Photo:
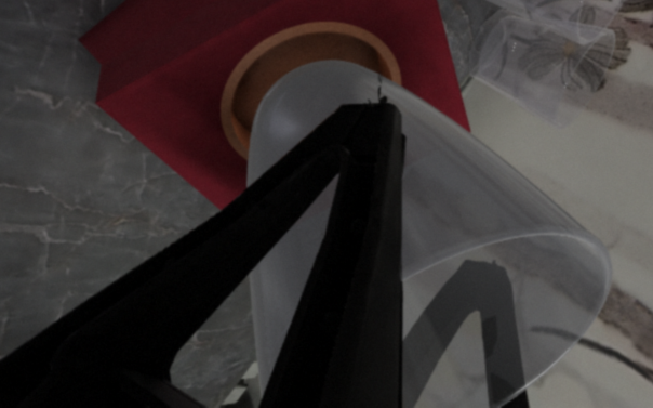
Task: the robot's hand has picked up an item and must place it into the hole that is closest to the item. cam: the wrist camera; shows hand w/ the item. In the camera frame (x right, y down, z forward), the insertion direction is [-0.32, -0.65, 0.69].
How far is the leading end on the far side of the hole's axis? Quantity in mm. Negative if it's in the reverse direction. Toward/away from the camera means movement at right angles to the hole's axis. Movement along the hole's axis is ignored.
1
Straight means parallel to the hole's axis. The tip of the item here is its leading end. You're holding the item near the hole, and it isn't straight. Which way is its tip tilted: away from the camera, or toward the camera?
away
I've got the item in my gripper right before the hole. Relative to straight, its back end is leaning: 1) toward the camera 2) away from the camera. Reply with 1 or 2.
1
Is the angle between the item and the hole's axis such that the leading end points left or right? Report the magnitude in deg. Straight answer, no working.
Left, 3°
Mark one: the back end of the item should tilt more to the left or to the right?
left
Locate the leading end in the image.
(322, 123)
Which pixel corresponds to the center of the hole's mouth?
(316, 107)
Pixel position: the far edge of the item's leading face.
(343, 170)
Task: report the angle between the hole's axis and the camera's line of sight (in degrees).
40°
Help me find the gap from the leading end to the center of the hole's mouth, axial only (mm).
9 mm
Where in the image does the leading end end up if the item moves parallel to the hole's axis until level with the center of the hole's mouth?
(316, 109)
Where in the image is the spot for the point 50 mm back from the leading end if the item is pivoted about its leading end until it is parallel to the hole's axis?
(367, 226)
